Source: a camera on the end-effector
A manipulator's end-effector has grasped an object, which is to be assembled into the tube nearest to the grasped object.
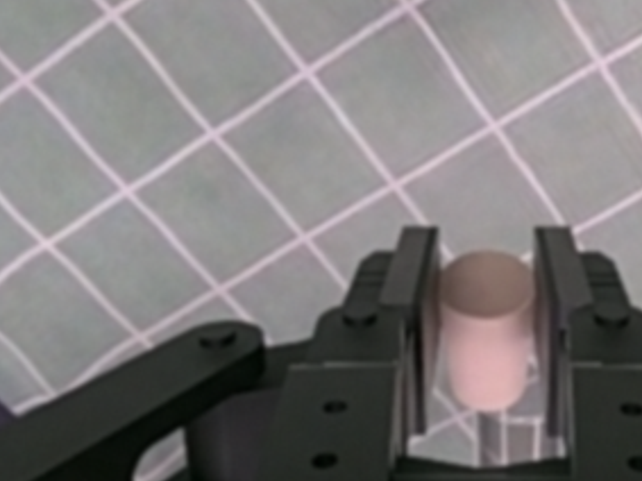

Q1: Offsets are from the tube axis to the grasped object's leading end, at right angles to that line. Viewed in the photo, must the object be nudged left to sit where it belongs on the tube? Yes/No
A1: No
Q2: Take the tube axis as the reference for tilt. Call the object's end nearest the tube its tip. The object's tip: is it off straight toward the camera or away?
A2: Away, by 8.2°.
